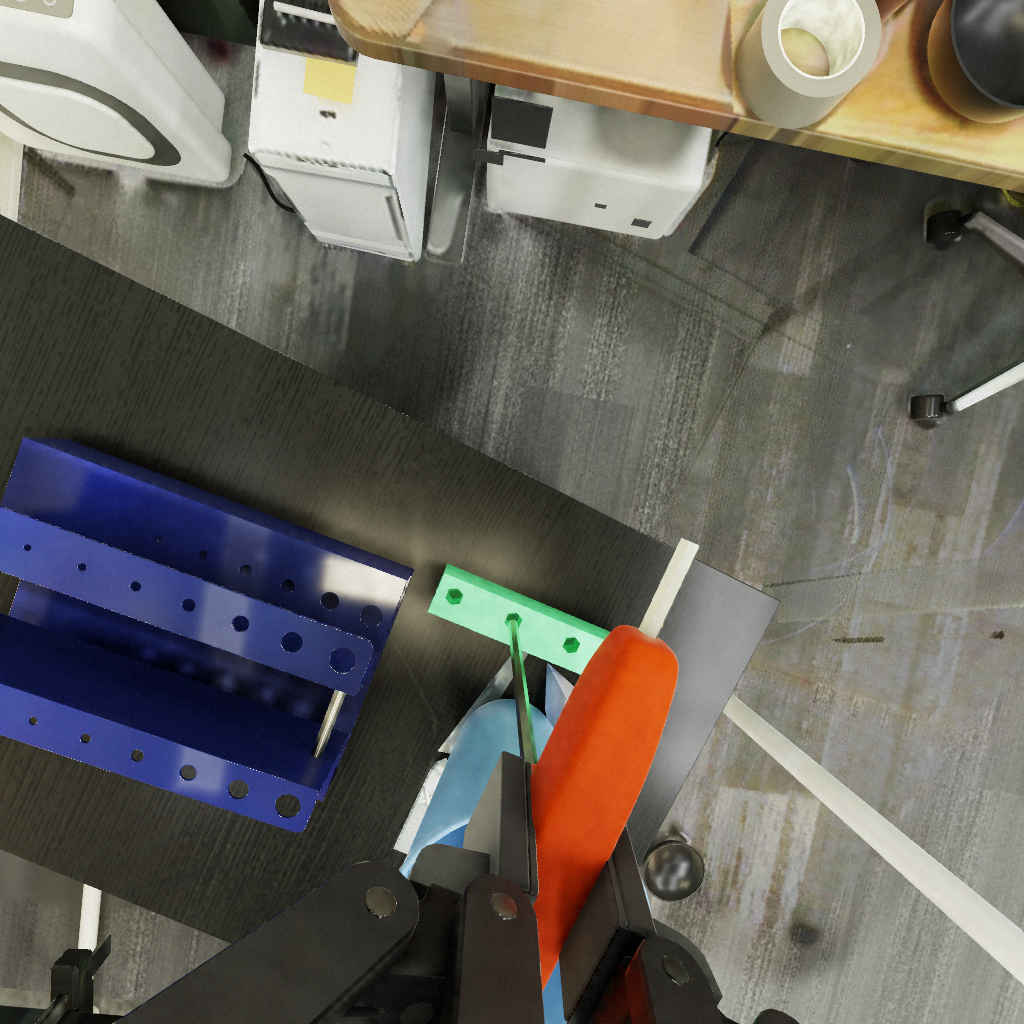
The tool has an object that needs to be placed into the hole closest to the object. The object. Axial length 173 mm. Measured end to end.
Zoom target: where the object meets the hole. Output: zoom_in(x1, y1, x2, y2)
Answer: zoom_in(460, 570, 560, 670)
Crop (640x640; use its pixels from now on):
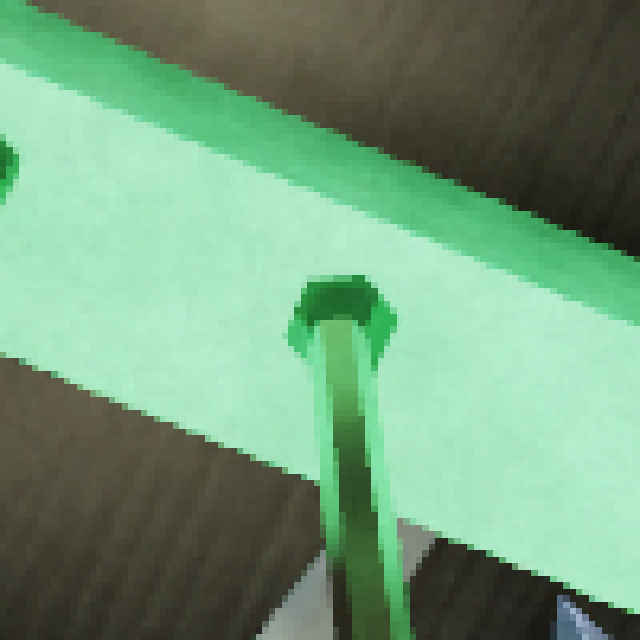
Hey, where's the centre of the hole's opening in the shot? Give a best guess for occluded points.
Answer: [341, 327]
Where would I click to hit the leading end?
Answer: [337, 342]
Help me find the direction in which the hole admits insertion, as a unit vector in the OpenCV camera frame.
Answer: [-0.05, -0.09, 0.99]
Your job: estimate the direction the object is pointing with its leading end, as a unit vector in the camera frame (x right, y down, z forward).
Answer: [-0.05, -0.06, 1.00]
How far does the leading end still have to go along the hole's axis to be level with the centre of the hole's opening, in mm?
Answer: 15.1 mm
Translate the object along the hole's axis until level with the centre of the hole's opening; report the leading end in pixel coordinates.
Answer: [328, 287]
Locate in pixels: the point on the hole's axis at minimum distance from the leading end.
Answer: [351, 383]
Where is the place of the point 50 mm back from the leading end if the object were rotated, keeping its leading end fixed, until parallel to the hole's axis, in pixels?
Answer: [377, 576]
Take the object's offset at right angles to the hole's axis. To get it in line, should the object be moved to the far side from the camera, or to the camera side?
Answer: To the far side from the camera, 3.4 mm.
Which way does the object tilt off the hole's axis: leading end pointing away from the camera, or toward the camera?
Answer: Away
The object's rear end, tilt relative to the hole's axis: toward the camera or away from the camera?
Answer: Toward
